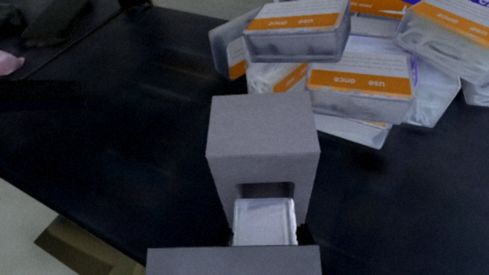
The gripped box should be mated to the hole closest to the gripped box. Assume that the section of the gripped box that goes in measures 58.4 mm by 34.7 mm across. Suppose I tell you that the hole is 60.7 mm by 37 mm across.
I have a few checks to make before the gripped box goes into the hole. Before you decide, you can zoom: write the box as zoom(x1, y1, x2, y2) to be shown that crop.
zoom(220, 150, 320, 250)
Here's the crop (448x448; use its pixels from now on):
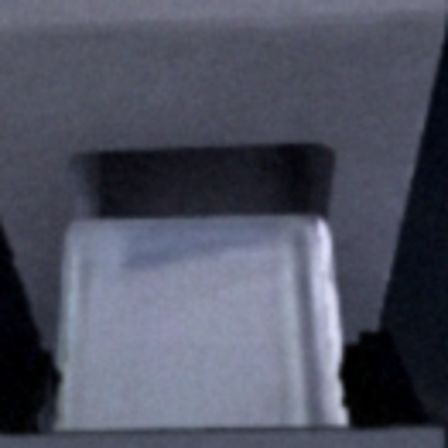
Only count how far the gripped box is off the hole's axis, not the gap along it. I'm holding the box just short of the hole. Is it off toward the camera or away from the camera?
It's off toward the camera.
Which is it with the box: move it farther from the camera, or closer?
Move it farther from the camera, 2 mm.
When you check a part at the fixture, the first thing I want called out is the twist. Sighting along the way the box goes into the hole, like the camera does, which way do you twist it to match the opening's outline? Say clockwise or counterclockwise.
clockwise
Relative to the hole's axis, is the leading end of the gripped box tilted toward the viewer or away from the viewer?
away
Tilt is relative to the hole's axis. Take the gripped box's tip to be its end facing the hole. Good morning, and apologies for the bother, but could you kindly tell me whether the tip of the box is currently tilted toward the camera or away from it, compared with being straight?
Away
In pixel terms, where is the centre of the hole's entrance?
(202,243)
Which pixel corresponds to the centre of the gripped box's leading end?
(204,299)
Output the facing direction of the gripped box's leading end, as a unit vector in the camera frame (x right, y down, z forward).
[0.02, -0.75, 0.66]
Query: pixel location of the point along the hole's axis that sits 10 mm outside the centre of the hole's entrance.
(205,306)
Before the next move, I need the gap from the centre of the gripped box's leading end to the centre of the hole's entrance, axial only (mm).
10 mm
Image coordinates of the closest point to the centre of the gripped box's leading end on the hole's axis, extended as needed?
(205,305)
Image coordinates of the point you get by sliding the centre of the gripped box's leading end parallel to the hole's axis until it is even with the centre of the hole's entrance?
(202,237)
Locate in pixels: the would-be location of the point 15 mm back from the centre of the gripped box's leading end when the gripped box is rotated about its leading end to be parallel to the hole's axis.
(208,403)
